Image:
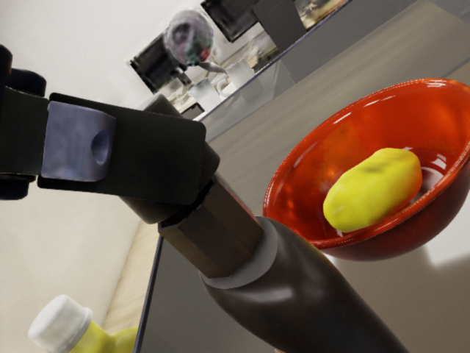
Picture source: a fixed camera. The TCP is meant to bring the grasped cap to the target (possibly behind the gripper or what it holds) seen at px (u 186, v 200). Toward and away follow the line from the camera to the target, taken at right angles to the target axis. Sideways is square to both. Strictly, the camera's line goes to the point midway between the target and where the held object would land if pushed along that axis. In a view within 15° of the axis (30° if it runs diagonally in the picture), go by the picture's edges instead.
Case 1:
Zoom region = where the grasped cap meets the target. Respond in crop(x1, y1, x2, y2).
crop(140, 140, 280, 280)
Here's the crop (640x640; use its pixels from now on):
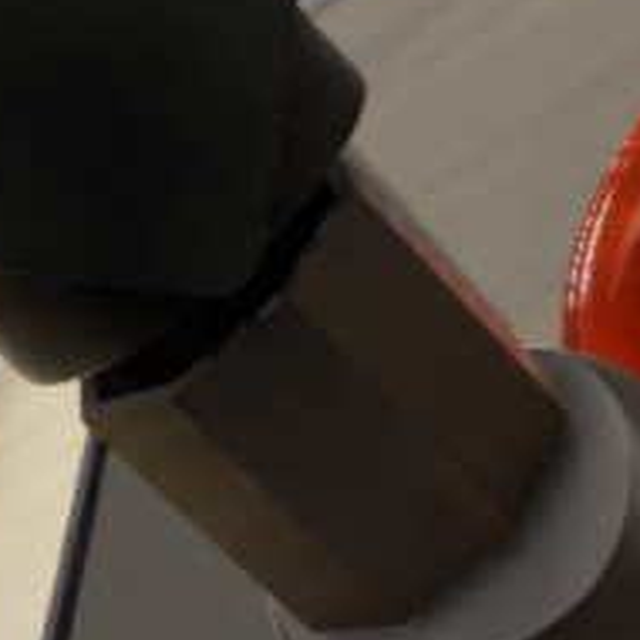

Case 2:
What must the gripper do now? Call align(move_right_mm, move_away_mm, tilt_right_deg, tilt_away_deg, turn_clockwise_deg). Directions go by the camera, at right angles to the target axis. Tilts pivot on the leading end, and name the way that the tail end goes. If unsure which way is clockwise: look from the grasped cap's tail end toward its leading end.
align(-1.6, -2.7, -2, -1, 0)

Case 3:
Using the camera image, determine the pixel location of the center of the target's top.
x=211, y=275

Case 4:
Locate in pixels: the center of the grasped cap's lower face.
x=193, y=223

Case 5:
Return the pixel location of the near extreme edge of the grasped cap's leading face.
x=245, y=273

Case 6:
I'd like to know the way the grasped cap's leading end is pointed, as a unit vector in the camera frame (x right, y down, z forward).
[0.61, 0.72, 0.34]

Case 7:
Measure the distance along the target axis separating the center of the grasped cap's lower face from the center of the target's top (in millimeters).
2.6

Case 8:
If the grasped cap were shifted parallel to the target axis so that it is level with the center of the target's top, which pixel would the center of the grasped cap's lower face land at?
x=219, y=249
